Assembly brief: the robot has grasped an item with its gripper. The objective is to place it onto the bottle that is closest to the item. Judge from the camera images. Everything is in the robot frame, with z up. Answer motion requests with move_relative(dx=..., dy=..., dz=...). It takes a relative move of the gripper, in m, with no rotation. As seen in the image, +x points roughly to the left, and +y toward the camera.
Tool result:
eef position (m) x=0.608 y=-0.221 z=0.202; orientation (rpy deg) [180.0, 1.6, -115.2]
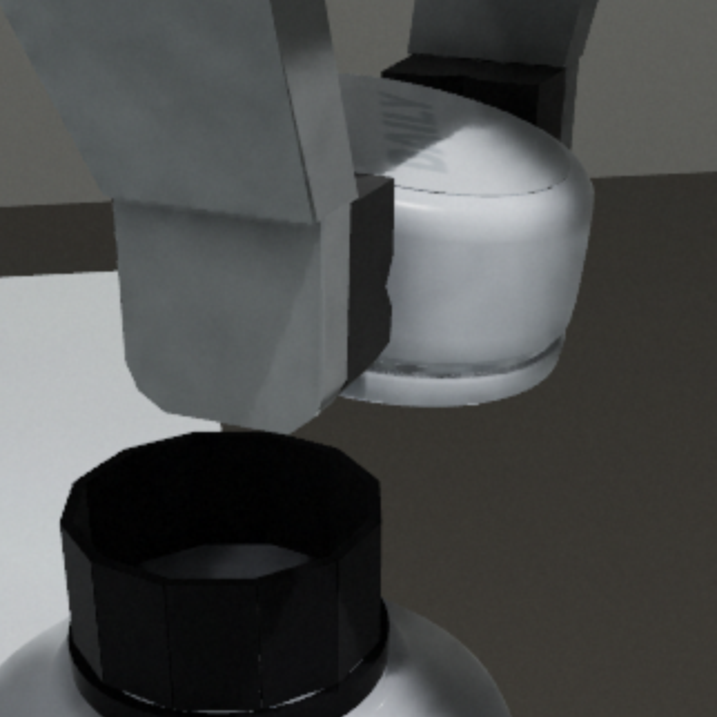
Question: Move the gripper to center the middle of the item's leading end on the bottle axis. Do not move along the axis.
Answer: move_relative(dx=0.015, dy=0.002, dz=0.000)
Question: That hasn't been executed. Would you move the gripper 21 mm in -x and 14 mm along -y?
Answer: move_relative(dx=-0.021, dy=-0.014, dz=0.000)
